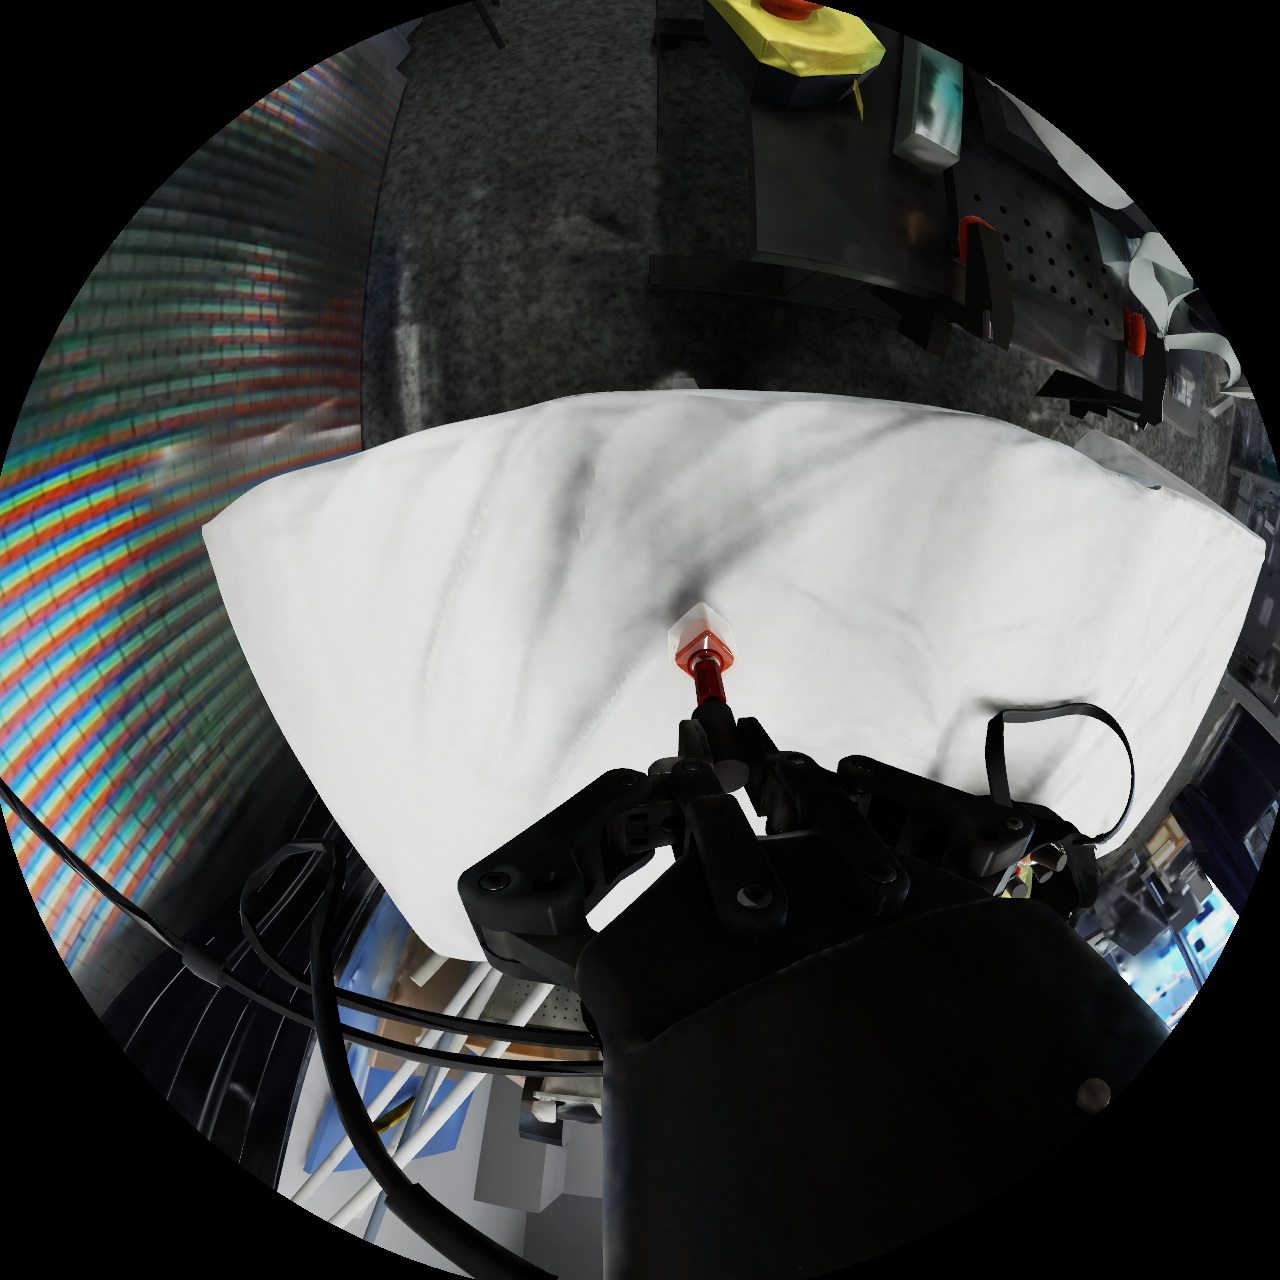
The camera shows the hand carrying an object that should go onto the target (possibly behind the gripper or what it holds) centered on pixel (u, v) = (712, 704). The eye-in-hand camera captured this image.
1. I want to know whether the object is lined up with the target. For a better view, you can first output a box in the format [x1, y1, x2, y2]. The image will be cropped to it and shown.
[660, 650, 820, 810]
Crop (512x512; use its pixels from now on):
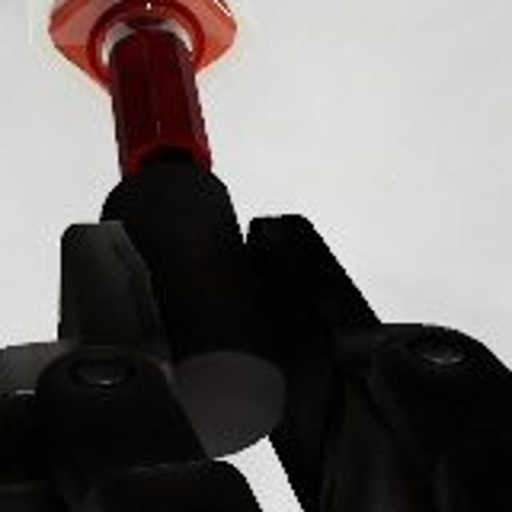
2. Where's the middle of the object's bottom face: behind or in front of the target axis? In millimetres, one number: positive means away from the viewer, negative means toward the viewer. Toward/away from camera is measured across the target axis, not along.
-5.3
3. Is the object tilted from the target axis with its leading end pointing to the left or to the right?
Left
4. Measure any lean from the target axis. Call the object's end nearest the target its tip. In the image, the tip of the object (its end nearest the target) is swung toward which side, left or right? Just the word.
left
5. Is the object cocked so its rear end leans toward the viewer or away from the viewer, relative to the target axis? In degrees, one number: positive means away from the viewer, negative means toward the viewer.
-1
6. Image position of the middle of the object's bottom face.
[165, 215]
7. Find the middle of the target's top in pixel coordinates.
[167, 173]
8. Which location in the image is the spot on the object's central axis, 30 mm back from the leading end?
[206, 379]
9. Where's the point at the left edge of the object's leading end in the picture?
[99, 228]
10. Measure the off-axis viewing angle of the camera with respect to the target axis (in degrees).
38 degrees
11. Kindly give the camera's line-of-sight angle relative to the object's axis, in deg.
38 degrees
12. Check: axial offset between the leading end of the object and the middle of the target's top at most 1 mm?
No
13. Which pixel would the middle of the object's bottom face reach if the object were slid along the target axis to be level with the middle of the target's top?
[154, 143]
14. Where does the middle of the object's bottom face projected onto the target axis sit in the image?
[178, 245]
